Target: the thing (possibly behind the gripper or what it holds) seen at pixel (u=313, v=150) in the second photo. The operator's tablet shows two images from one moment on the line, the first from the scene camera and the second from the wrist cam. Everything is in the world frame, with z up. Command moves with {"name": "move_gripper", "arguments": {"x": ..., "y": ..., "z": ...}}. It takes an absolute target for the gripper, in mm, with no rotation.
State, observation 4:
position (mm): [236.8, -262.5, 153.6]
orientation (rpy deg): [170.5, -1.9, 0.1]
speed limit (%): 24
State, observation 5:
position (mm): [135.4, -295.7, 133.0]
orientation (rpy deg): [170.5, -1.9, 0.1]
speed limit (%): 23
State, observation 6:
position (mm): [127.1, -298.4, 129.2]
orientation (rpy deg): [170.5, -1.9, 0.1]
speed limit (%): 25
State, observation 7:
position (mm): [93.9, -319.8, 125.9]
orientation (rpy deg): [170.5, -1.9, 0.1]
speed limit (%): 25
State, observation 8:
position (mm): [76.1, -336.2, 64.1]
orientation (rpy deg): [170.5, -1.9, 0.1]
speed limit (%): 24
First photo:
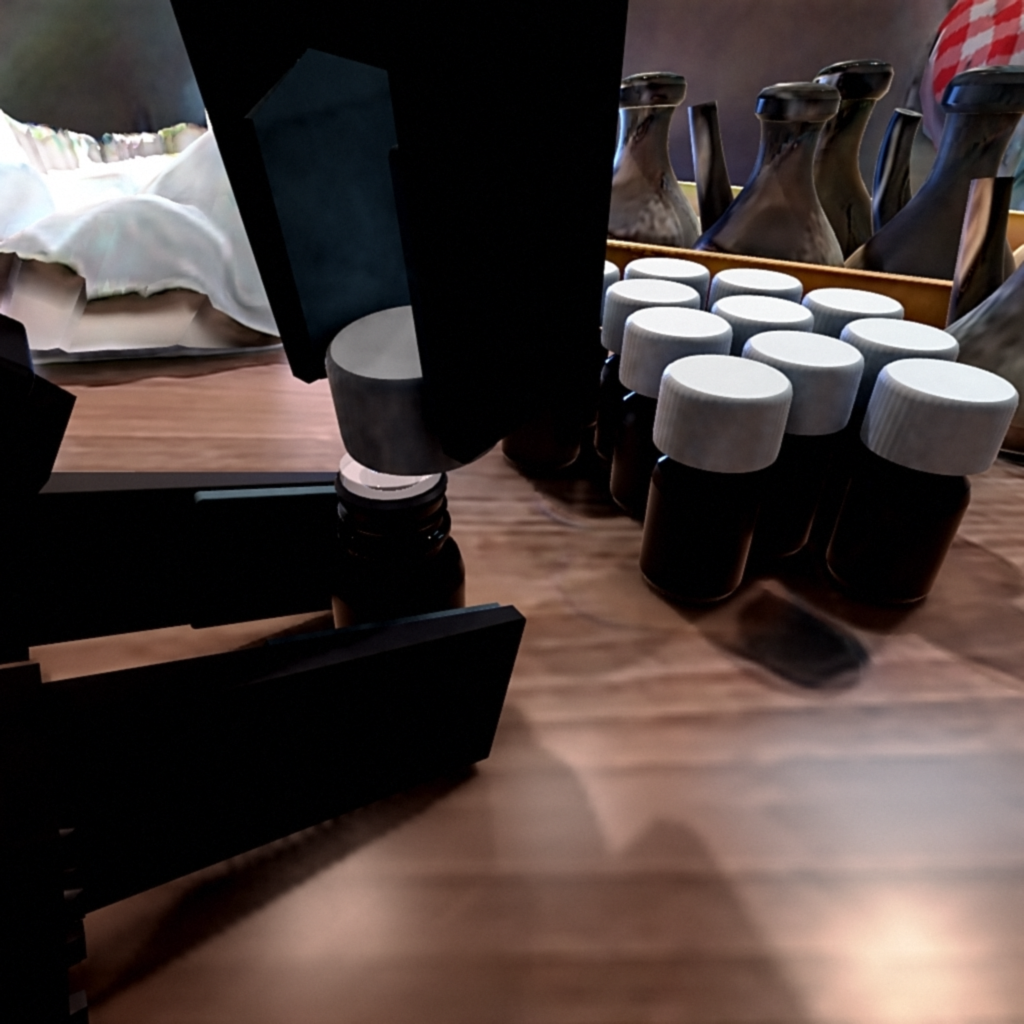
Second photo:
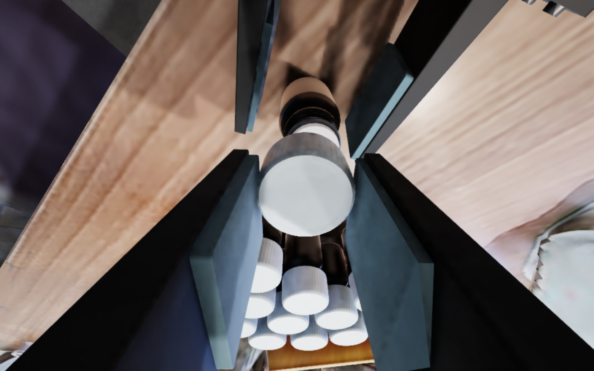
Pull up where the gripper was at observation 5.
[135.4, -295.7, 133.0]

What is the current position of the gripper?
[76.1, -336.2, 64.1]

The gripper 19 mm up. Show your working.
Now at [76.1, -336.2, 64.1]
Move by [0.0, 0.0, 19.0]
x: 76.1 + 0.0 = 76.1
y: -336.2 + 0.0 = -336.2
z: 64.1 + 19.0 = 83.1
Answer: {"name": "move_gripper", "arguments": {"x": 76.1, "y": -336.2, "z": 83.1}}
